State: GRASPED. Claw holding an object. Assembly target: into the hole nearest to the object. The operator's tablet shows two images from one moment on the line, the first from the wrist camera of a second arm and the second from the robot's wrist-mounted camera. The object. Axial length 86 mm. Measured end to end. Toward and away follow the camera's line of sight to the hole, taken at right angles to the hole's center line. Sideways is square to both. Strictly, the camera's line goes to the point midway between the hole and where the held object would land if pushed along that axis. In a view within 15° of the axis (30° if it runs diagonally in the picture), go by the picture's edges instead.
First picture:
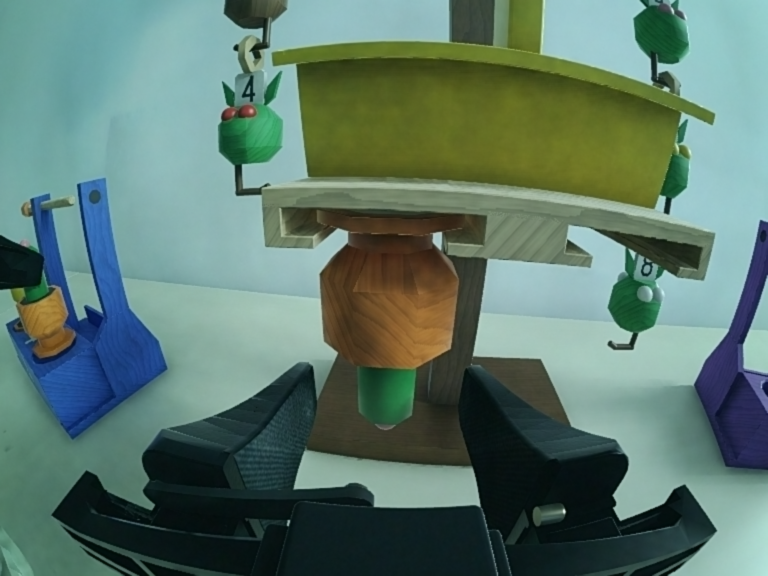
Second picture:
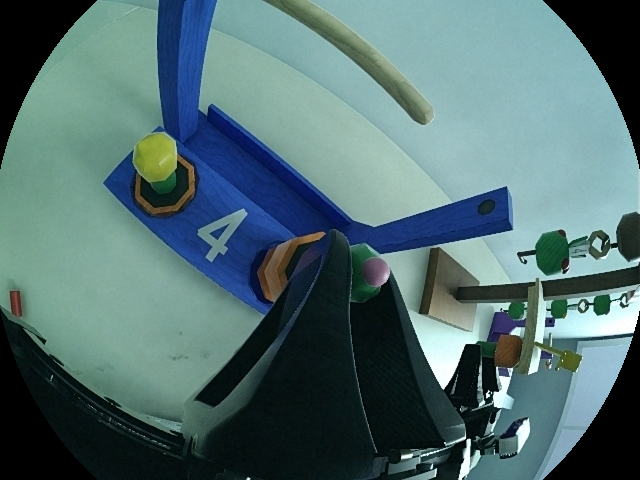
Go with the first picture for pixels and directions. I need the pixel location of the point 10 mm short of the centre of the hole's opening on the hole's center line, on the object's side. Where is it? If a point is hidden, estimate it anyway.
(49, 337)
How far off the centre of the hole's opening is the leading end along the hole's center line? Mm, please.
3.2 mm
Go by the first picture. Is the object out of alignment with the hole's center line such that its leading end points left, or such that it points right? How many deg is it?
0 degrees
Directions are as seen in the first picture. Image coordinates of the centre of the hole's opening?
(53, 348)
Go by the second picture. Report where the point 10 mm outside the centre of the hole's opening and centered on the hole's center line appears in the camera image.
(288, 276)
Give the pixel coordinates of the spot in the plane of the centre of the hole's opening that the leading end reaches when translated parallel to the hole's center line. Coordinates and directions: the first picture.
(56, 347)
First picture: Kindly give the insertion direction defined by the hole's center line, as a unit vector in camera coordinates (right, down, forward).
[-0.02, 0.92, 0.38]
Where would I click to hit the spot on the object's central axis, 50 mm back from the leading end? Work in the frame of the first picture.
(34, 285)
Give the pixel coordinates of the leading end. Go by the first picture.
(54, 344)
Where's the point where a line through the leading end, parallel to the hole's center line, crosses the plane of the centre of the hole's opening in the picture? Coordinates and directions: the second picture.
(287, 276)
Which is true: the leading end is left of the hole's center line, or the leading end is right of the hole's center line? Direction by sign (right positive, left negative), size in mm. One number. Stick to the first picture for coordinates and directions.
+2.2
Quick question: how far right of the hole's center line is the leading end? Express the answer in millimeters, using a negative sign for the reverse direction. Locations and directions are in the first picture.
+2.2
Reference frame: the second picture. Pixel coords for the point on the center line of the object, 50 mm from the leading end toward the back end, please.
(328, 274)
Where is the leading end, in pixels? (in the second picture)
(289, 276)
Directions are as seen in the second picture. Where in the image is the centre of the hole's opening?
(283, 276)
